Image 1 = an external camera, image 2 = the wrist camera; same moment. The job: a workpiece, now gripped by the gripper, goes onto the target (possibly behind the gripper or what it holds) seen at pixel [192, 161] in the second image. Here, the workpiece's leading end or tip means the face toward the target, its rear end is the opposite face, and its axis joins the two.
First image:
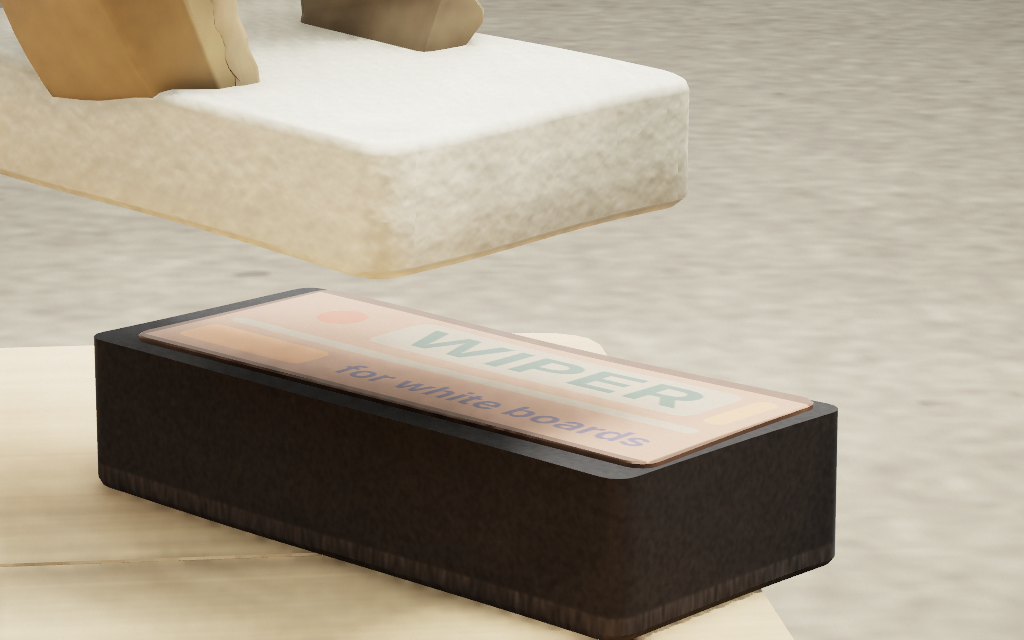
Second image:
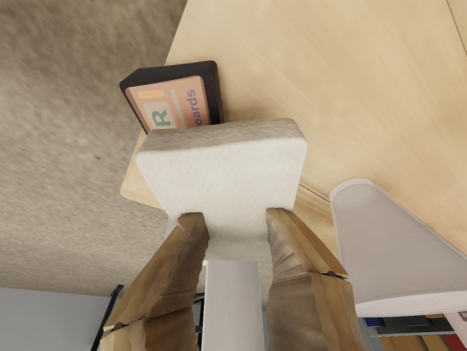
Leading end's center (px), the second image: (231, 199)

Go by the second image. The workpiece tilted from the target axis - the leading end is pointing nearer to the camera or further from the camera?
Further

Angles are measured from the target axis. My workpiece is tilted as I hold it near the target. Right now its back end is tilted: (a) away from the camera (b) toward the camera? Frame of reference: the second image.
b
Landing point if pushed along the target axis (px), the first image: (287, 397)

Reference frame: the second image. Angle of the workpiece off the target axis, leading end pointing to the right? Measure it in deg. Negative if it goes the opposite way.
0
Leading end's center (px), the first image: (283, 172)
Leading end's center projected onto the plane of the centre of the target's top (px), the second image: (231, 163)
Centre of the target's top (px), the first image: (443, 366)
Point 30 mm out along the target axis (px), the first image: (443, 196)
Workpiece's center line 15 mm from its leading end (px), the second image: (232, 218)
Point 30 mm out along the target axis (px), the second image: (186, 189)

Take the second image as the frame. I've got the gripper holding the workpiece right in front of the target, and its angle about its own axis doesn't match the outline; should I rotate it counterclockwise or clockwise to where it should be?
Rotate it 2° clockwise.

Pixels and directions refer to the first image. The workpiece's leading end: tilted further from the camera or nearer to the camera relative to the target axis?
Further
